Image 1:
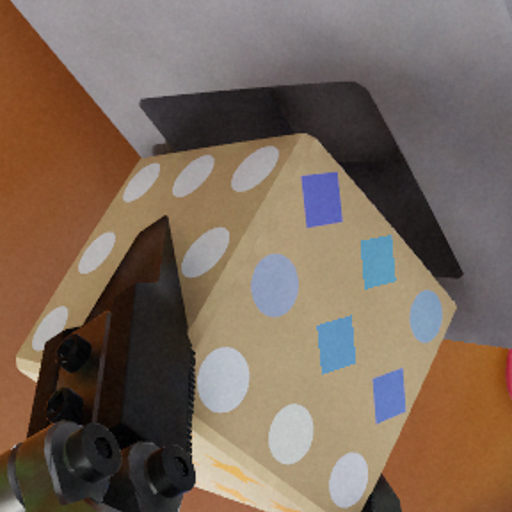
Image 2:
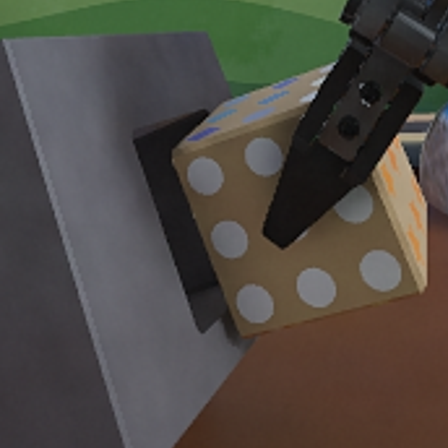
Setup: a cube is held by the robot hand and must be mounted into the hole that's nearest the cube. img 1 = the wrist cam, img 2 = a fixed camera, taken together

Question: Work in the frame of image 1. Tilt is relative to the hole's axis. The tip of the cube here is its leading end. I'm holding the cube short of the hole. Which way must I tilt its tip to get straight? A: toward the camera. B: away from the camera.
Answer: B
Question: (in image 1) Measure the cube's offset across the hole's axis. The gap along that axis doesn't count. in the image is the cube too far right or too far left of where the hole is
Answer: too far right
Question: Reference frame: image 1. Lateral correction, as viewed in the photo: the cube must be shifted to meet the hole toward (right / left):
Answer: Left
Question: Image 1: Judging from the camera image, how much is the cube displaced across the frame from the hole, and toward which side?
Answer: 2.9 mm toward the right
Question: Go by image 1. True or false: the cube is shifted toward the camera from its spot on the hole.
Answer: False
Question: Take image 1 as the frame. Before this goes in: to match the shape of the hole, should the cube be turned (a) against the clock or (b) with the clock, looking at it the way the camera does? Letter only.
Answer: b
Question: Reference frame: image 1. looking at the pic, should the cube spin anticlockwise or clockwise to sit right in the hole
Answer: clockwise
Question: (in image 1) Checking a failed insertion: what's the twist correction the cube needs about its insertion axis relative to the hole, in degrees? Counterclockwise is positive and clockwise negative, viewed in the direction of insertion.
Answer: -10°
